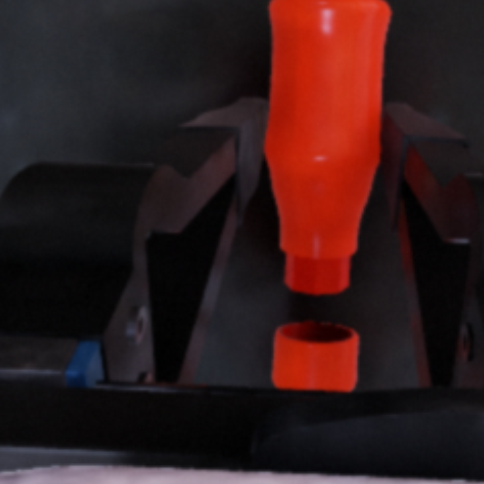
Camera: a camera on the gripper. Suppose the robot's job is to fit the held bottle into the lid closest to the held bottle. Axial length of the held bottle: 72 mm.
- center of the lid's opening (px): (317, 332)
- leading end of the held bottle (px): (316, 284)
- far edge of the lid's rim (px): (317, 323)
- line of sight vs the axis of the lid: 76°
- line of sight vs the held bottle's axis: 72°
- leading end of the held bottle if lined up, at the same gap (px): (319, 285)
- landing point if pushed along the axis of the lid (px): (314, 330)
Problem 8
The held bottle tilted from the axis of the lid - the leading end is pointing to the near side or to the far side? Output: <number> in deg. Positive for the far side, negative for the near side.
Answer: 7
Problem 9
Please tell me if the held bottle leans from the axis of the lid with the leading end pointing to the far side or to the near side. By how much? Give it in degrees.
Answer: 7° to the far side
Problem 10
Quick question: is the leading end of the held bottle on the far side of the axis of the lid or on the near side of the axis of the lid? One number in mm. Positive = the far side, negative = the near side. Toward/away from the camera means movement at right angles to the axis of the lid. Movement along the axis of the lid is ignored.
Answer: 2
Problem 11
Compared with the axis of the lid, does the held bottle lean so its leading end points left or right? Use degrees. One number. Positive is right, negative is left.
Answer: 0
